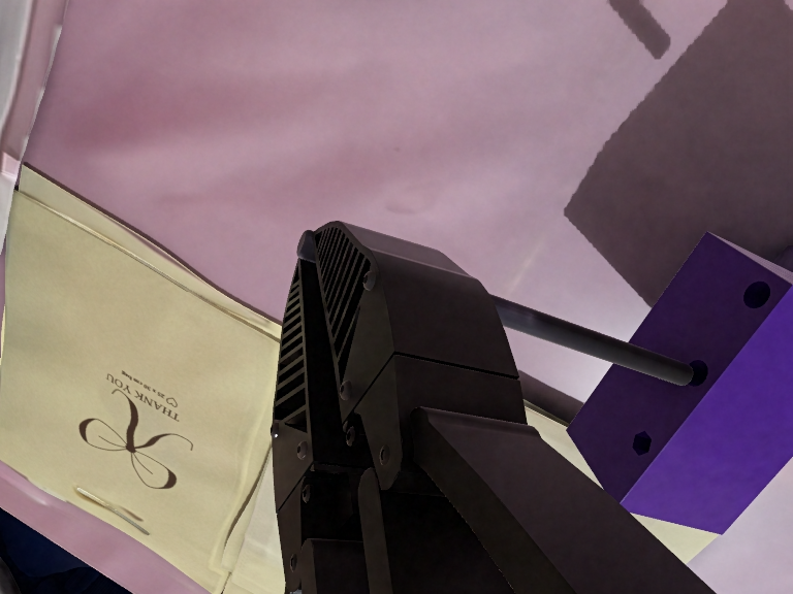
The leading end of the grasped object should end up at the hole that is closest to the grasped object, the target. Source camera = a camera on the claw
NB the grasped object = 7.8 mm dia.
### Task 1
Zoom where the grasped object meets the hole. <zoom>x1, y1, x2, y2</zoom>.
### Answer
<zoom>600, 320, 720, 440</zoom>
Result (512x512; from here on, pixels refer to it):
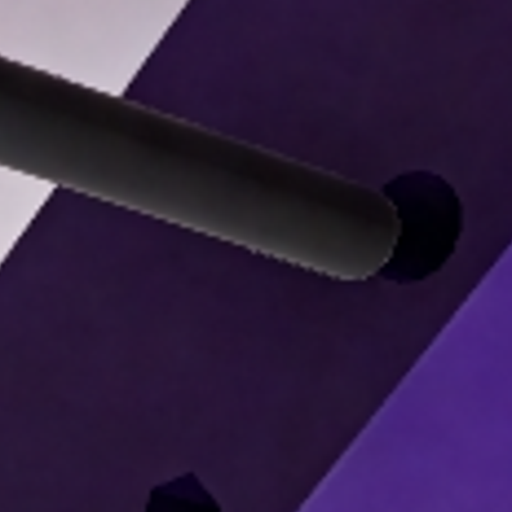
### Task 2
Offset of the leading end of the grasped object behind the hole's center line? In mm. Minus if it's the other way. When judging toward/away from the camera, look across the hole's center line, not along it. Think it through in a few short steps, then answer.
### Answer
Leading end at (363, 235), hole at (411, 226)
Gap along the axis ≈ 5.8 mm
Pushed straight in, it lands at (414, 253)
Its miss has a component of 13.1 px toward the viewer
Scale that way ≈ 10.05 px/mm
Offset = 13.1 / 10.05 = 1.3 mm
=> -1.3
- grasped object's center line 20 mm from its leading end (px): (179, 172)
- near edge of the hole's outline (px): (457, 242)
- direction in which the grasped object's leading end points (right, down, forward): [0.88, 0.29, 0.37]
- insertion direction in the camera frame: [0.88, 0.30, 0.36]
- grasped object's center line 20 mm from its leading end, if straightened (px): (179, 168)
